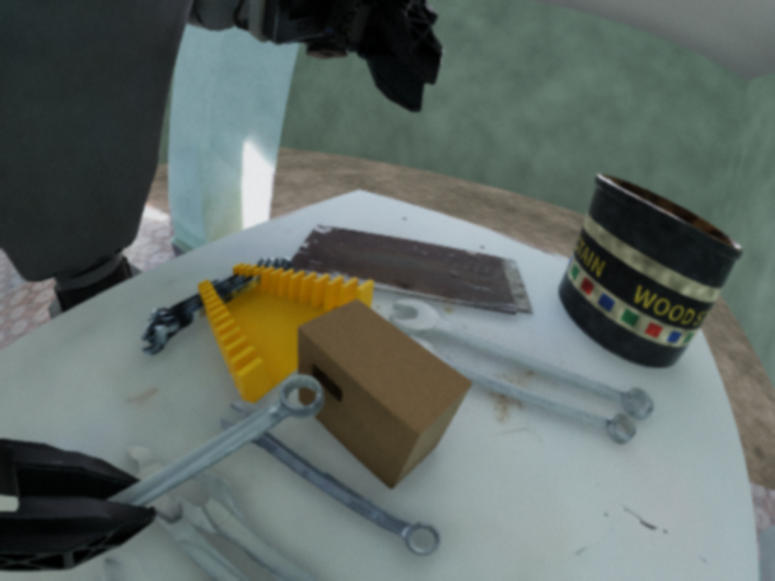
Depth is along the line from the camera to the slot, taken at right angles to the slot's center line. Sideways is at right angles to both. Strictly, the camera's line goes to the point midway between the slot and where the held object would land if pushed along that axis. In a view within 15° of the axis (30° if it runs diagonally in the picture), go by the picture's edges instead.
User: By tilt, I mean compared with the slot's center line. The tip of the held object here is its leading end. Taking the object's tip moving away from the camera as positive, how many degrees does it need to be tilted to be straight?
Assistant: 8.5°
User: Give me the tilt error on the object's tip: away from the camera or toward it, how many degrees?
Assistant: Toward the camera, 8.5°
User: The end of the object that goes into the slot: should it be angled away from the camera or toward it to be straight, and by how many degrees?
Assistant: Away from the camera, 8.5°
